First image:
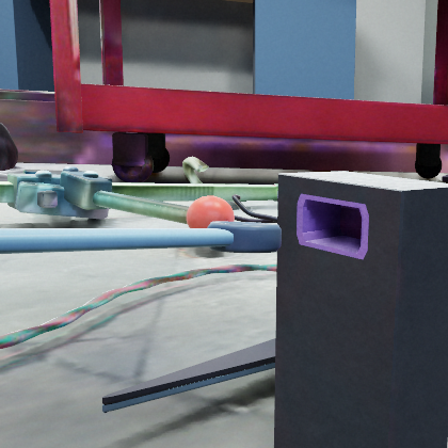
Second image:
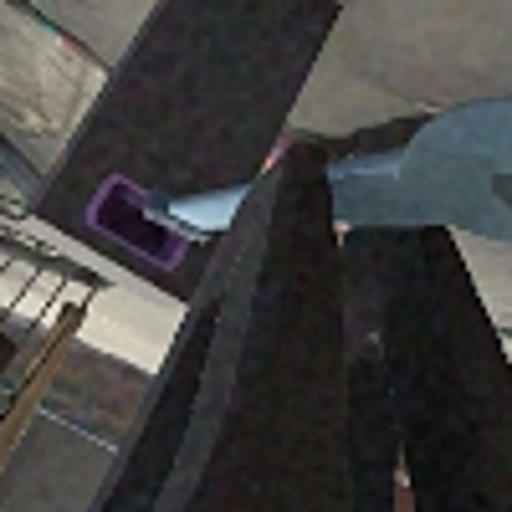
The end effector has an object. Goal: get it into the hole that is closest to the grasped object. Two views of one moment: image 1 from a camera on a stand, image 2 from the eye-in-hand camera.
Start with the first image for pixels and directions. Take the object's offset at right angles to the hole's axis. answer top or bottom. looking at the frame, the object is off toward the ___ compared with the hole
bottom
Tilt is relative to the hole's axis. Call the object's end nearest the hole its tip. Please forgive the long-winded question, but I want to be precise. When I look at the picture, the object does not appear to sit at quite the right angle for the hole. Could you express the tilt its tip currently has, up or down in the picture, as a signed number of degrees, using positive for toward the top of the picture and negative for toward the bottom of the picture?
-5°
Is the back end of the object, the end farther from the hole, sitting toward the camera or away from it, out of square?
Toward the camera
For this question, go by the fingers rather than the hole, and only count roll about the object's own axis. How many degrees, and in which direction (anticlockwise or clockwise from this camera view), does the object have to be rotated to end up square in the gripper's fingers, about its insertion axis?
6°, anticlockwise
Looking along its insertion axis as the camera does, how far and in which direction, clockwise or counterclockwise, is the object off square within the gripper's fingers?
It's 6° clockwise off square in the fingers.
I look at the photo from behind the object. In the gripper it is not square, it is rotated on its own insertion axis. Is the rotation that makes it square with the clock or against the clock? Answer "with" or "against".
against
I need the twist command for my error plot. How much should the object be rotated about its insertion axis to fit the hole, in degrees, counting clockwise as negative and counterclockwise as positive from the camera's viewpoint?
-4°
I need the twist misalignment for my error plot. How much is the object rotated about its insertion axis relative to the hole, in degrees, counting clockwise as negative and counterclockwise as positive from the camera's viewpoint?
4°
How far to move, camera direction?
1.8 mm toward the camera.
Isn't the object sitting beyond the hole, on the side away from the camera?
Yes
